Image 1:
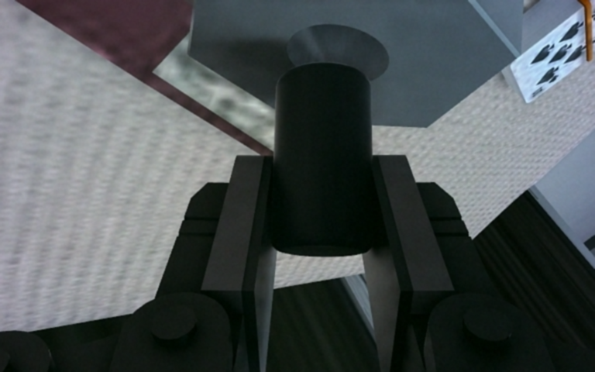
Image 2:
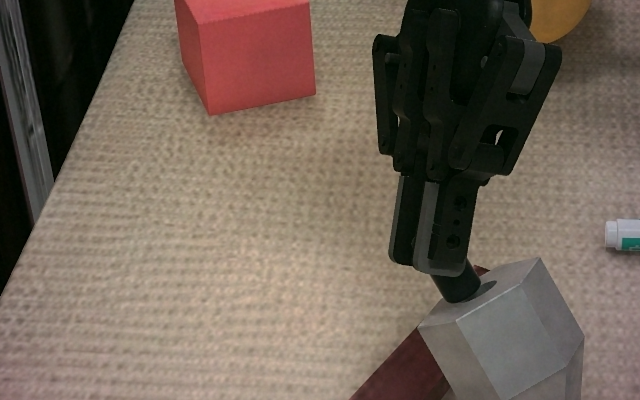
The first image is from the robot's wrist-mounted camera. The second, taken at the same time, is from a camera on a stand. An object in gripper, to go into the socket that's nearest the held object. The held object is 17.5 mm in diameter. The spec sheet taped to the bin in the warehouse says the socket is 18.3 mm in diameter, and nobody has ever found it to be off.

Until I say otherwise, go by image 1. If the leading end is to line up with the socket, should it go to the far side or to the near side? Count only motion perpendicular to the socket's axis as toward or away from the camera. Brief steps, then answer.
Image 1: leading end at [323, 81], socket at [337, 57]
Image 2: leading end at [464, 292], socket at [477, 291]
Let g be the gap along the axis, d the offset away from image 1's camera, and s the offset to the right in image 1
s ≈ -1.7 mm
In image 1 it looks 4.8 mm out along the axis: 0.84 g + 0.55 d + 0.01 s = 4.8
In image 2 it looks -5.2 mm across the axis (right is positive): -0.96 d + 0.27 s = -5.2
Solving: g = 2.5 mm, d = 4.9 mm
=> near side

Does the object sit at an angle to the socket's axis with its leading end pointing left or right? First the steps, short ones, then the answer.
Leading end at [323, 81]
30 mm back along its center line: [321, 242]
If it were straight, that would be at [294, 236]
The difference has a component of 28.5 px right
At about 5.91 px/mm, that's 28.5 / 5.91 = 4.8 mm
Its back end leans asin(4.8 / 30) = 9° that way, so its leading end points left
=> left

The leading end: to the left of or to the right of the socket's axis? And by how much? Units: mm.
left, 1.7 mm

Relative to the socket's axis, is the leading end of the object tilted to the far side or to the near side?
near side
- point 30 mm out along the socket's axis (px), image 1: [308, 216]
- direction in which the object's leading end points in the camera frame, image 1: [0.02, -0.97, 0.26]
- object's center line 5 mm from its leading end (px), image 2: [458, 283]
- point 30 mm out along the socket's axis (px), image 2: [443, 231]
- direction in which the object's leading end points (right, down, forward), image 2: [0.51, 0.81, 0.27]
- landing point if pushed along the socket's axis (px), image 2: [467, 297]
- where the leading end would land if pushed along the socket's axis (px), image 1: [325, 70]

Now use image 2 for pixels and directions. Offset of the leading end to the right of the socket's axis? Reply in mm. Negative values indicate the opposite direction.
-5.2

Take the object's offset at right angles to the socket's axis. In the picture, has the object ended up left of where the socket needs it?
Yes
